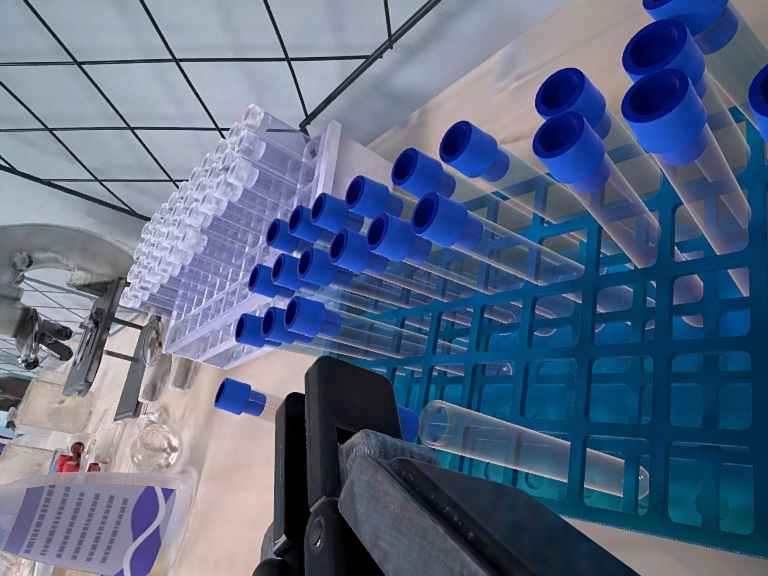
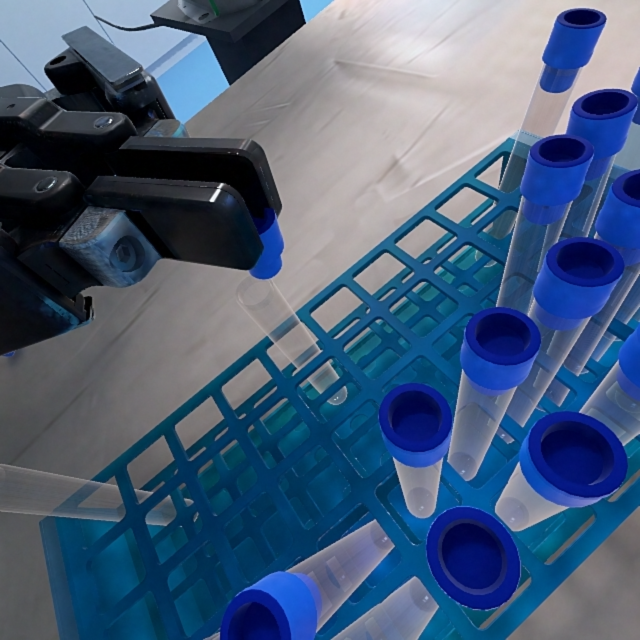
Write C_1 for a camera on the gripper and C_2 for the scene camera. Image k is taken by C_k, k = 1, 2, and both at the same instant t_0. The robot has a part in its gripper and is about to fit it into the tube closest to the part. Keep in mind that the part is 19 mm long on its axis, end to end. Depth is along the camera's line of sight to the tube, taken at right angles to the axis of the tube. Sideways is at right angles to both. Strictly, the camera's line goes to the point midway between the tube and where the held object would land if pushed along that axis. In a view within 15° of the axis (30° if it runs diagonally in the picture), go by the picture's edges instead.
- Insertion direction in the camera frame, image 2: [0.29, 0.47, 0.83]
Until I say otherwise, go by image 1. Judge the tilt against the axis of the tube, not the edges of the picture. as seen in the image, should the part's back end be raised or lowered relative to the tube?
it should be lowered.
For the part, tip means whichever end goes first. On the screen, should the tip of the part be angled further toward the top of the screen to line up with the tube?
Yes
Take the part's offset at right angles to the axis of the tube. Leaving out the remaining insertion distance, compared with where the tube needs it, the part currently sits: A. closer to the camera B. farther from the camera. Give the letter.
B
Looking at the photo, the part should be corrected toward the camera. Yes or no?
Yes
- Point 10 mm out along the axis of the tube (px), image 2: [237, 269]
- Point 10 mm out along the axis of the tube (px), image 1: [404, 414]
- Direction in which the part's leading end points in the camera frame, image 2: [0.09, 0.51, 0.85]
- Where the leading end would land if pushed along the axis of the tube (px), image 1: [414, 431]
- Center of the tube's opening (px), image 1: [433, 422]
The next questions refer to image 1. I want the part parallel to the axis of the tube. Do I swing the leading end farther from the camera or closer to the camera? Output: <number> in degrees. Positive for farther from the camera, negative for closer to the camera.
10
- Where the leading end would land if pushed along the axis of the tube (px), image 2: [268, 270]
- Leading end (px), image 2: [265, 267]
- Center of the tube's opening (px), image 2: [254, 290]
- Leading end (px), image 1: [409, 430]
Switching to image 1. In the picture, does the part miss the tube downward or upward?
It misses downward in the picture.
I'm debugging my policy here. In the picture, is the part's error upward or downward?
Downward
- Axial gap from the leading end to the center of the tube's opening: 1.7 mm
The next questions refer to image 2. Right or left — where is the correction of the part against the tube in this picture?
Left
